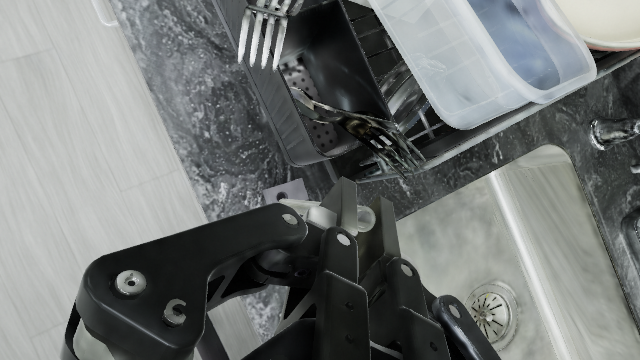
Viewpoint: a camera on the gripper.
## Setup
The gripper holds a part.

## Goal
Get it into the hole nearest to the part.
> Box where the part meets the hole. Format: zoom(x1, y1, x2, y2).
zoom(230, 150, 330, 250)
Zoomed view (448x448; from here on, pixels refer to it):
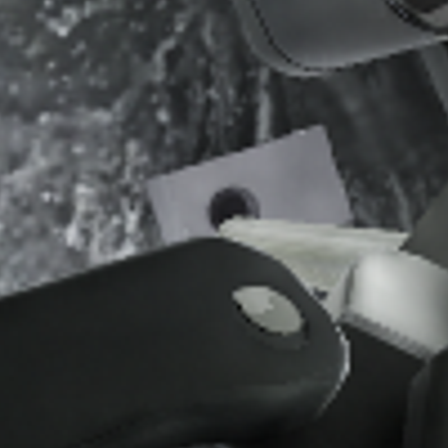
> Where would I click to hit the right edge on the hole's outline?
(260, 212)
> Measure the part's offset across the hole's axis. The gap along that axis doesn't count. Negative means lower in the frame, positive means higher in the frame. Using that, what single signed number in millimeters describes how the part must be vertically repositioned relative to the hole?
+6.3 mm
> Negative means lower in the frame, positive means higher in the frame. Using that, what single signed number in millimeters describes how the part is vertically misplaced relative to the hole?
-6.3 mm
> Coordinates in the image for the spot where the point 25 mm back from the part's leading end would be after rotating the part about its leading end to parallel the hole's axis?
(264, 239)
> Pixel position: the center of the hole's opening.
(234, 212)
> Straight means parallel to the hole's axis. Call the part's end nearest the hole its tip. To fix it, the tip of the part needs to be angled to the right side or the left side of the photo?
It needs to be angled to the left side.
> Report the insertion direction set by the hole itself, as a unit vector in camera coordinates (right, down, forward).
[-0.29, 0.07, 0.95]
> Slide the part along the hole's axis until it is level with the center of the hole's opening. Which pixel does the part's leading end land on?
(228, 241)
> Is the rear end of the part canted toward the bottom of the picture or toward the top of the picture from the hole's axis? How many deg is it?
2 deg down
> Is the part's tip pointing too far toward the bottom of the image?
No
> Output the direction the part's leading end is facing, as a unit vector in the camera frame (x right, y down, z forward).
[-0.24, 0.04, 0.97]
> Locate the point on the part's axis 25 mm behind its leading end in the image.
(258, 244)
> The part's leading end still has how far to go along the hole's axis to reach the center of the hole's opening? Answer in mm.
Unclear from nearly end-on: roughly 0 to 24 mm. A look from the side would settle it.
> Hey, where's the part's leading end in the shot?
(239, 241)
